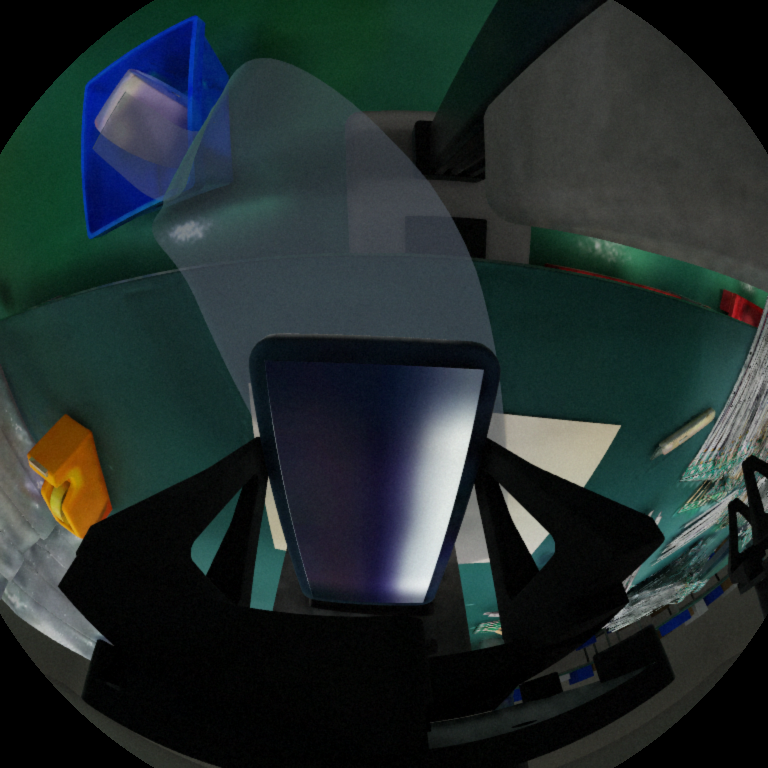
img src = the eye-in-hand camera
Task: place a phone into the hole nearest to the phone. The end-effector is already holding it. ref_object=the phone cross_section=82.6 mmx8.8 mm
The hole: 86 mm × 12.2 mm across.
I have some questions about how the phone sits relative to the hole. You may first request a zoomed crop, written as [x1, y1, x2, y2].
[240, 270, 670, 700]
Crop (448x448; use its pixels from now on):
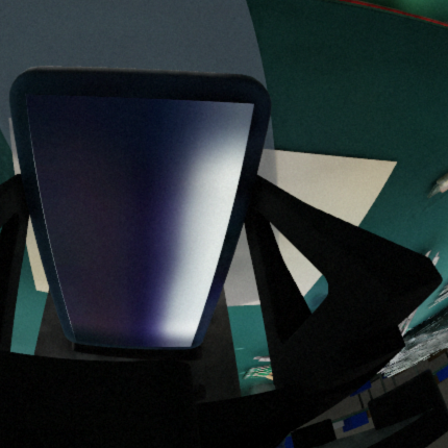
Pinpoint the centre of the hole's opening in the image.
[138, 350]
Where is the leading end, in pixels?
[133, 344]
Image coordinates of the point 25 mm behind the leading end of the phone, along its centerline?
[133, 326]
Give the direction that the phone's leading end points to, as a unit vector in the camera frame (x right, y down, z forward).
[-0.04, 0.91, 0.42]
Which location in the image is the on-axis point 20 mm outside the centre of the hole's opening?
[143, 340]
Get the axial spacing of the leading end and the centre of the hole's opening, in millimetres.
12
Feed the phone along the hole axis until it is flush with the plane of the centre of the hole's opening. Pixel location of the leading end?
[130, 350]
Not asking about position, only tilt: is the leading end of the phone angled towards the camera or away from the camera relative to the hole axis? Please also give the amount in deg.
1.1 degrees towards
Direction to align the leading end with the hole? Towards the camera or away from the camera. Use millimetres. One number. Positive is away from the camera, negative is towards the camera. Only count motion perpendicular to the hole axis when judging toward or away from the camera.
2
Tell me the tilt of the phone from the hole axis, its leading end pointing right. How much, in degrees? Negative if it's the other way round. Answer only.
8.4
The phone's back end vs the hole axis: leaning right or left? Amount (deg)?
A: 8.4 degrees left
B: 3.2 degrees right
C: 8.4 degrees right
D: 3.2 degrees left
A
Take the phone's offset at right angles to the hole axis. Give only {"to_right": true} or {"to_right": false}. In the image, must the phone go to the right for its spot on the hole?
{"to_right": true}
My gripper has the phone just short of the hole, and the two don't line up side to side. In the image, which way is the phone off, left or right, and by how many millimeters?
Left, 5 mm
